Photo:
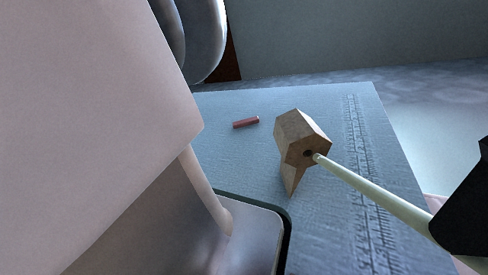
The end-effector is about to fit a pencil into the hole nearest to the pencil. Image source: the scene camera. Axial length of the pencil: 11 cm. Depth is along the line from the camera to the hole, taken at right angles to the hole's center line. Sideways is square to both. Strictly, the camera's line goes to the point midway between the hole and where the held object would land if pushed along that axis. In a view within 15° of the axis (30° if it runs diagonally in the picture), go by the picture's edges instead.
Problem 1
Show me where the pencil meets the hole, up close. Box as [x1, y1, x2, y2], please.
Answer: [280, 120, 380, 220]
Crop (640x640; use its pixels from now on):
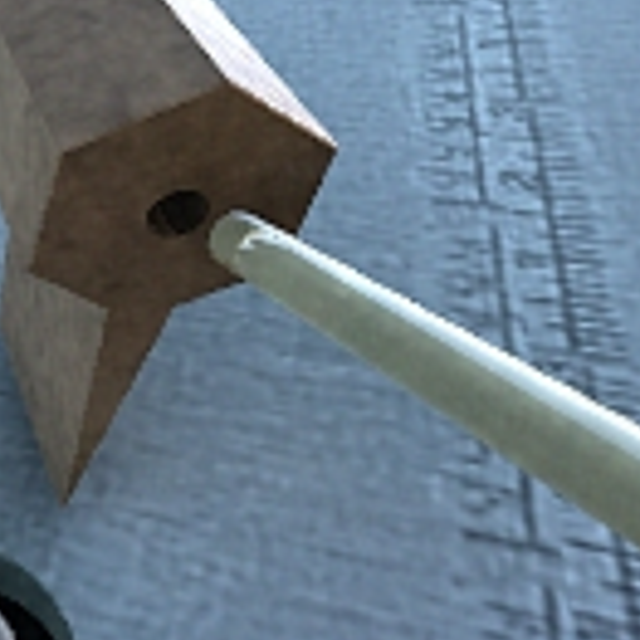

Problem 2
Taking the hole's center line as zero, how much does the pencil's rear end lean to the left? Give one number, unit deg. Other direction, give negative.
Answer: -13.0

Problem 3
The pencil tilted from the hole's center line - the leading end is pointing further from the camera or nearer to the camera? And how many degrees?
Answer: 23.3° further

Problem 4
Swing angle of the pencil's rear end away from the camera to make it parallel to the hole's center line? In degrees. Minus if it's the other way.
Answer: 23.3
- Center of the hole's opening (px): [177, 214]
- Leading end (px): [237, 240]
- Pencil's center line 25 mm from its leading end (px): [353, 311]
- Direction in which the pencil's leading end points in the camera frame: [-0.02, -0.17, 0.99]
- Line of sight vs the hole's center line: 49.0°
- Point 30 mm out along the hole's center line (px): [285, 391]
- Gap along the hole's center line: 8.1 mm
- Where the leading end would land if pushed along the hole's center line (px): [210, 199]
